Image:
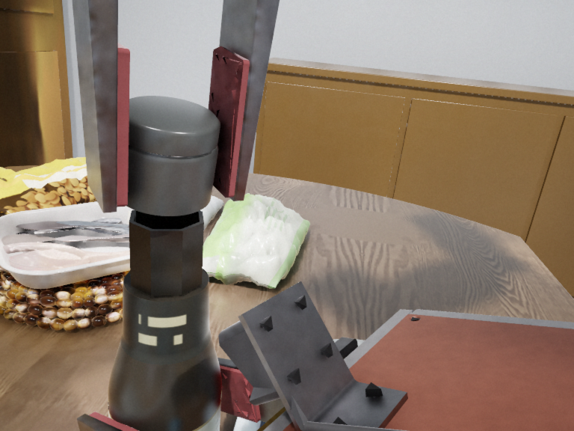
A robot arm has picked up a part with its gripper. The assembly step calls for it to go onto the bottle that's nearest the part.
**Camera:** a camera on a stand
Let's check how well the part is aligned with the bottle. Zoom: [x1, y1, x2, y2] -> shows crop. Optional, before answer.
[40, 30, 270, 260]
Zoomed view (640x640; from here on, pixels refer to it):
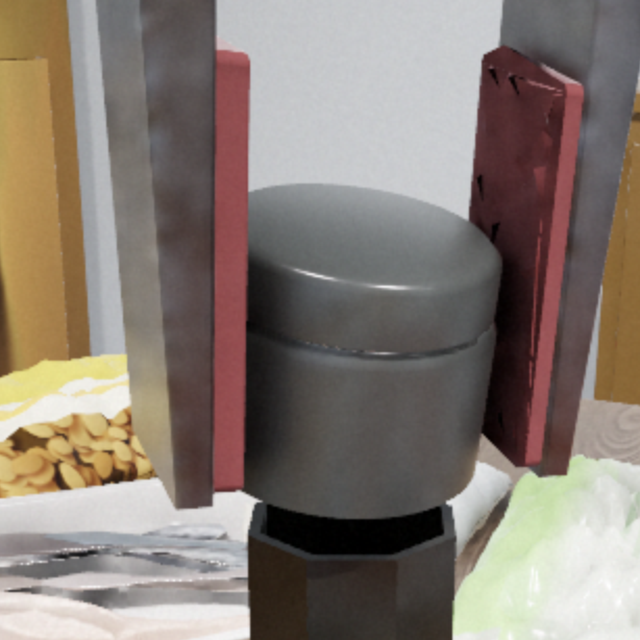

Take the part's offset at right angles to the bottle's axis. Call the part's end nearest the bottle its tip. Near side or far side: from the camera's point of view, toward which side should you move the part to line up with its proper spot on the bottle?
Far side

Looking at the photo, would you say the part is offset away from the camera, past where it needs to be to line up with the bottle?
No

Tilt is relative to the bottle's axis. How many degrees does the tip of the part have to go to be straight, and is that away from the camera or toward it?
10°, toward the camera

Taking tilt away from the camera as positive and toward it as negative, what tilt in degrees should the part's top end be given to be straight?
+10°

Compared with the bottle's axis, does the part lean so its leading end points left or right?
left

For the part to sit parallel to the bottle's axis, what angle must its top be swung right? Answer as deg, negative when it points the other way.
-5

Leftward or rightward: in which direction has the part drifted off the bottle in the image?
Leftward
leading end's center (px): (342, 448)
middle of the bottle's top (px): (354, 519)
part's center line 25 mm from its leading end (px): (361, 245)
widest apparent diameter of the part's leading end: 277 px
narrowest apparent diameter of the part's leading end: 128 px
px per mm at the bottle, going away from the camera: 3.1
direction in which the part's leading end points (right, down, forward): [-0.21, 0.85, 0.49]
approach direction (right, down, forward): [-0.10, 0.93, 0.36]
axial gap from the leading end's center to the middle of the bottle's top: 10 mm
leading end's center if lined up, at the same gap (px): (354, 441)
